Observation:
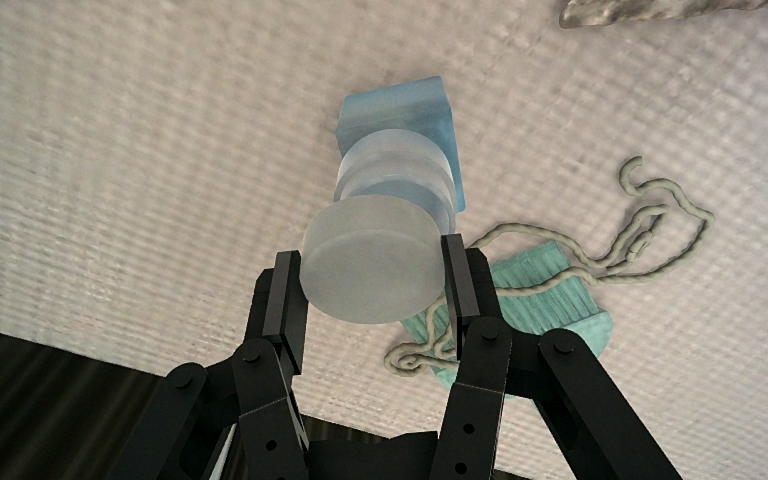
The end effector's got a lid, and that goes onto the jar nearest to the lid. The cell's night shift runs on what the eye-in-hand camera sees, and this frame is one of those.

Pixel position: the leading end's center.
(372, 245)
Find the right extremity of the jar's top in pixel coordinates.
(456, 230)
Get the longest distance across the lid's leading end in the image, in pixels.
137 px
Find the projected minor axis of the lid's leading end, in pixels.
94 px
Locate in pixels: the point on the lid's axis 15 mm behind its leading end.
(373, 276)
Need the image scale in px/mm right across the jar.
2.6
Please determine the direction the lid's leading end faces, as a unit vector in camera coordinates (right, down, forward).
[-0.03, -0.72, 0.70]
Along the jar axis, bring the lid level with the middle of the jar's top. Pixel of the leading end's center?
(372, 235)
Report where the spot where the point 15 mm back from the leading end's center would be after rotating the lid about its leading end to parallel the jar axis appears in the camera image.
(371, 269)
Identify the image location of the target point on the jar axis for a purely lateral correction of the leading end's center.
(396, 239)
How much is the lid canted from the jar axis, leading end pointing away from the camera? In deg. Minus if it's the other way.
-13
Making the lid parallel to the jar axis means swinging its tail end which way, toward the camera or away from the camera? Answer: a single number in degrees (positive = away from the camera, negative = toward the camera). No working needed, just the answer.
-13
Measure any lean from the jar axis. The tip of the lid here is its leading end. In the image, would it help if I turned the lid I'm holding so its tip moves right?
Yes
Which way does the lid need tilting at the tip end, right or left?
Right
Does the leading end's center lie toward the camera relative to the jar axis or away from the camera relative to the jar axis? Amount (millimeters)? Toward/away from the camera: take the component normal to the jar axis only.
Away, 2.7 mm
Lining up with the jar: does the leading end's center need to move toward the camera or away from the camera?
Toward
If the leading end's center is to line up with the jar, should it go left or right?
Right
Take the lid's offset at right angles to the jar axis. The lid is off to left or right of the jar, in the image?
Left
